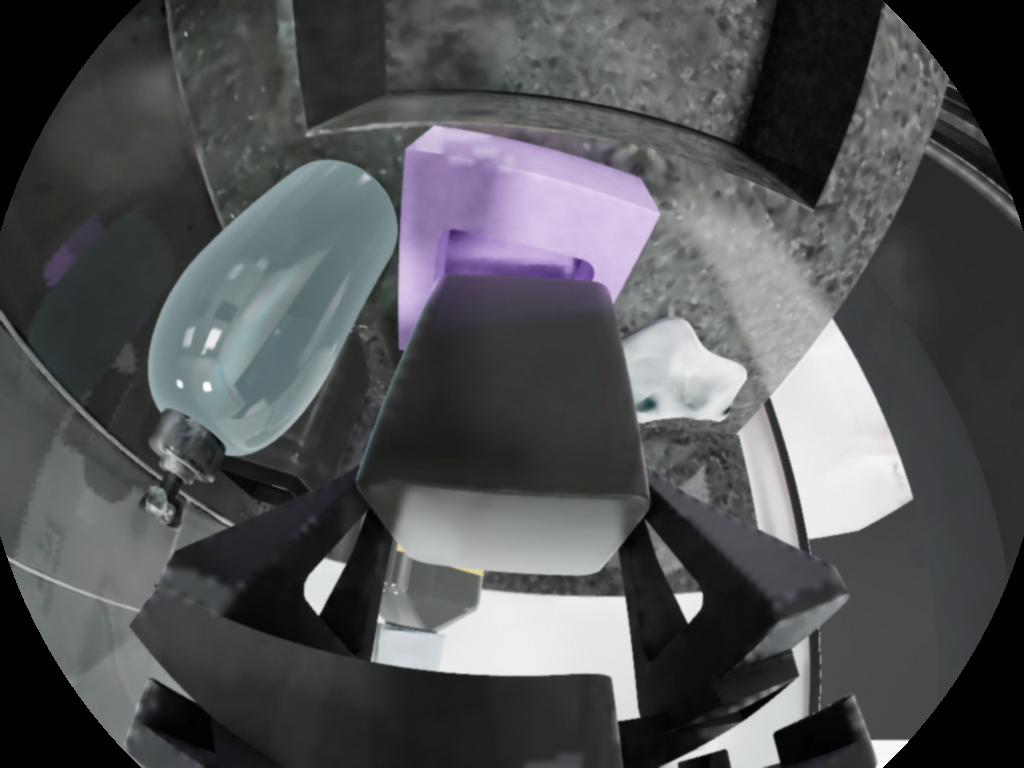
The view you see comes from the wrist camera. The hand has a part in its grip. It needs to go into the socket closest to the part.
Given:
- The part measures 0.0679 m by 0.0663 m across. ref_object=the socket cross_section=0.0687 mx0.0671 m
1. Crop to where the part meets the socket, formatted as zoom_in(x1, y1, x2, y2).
zoom_in(250, 60, 850, 660)
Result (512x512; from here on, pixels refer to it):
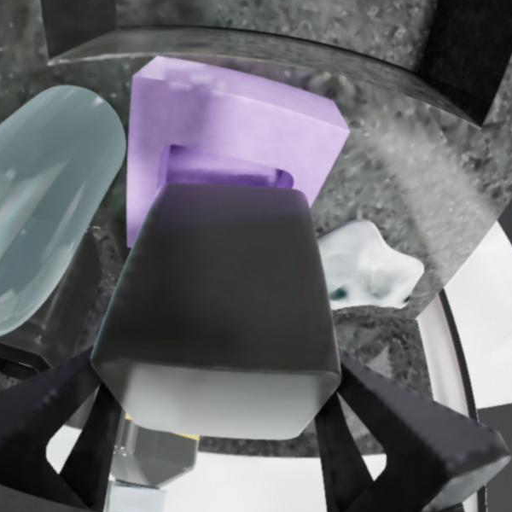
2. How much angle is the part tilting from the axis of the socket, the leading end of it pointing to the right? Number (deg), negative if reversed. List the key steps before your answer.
Leading end at (230, 242)
50 mm back along its center line: (222, 326)
If it were straight, that would be at (220, 333)
The difference has a component of 0.6 px to the right
At about 2.55 px/mm, that's 0.6 / 2.55 = 0.2 mm
Its back end leans asin(0.2 / 50) = 0° that way
=> 0
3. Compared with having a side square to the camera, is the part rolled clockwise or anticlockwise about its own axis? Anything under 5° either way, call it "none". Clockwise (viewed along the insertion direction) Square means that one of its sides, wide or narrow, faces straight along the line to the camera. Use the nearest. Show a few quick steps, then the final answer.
Across its leading end, its midline runs from (163, 239) to (298, 247)
Square to the camera, that would run from (162, 236) to (297, 249)
So it's rolled about 3° anticlockwise
=> none
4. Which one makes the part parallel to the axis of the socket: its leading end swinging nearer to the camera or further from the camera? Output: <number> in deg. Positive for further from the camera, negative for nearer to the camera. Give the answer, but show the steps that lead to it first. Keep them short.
If it were straight, the part would be seen about 46° from end-on
It's seen about 40° from end-on
Its back end leans 46 - 40 = 6° nearer to the camera, so its leading end points further from the camera
=> -6
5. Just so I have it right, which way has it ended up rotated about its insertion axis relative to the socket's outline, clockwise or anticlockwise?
Anticlockwise
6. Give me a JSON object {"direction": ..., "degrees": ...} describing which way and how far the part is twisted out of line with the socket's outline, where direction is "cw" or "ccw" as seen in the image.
{"direction": "ccw", "degrees": 13}
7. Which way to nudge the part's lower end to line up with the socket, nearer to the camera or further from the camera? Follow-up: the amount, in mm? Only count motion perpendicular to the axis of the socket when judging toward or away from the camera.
0.3 mm nearer
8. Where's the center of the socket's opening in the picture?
(217, 207)
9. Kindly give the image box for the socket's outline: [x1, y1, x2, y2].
[152, 141, 298, 258]
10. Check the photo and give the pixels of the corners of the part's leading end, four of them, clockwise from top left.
(155, 182), (310, 189), (288, 290), (170, 283)
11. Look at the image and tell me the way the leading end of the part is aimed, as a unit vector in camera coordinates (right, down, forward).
[0.07, -0.72, 0.69]
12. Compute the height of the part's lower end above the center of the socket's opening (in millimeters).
25.2
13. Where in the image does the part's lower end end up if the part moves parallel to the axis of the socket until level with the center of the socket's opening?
(233, 209)
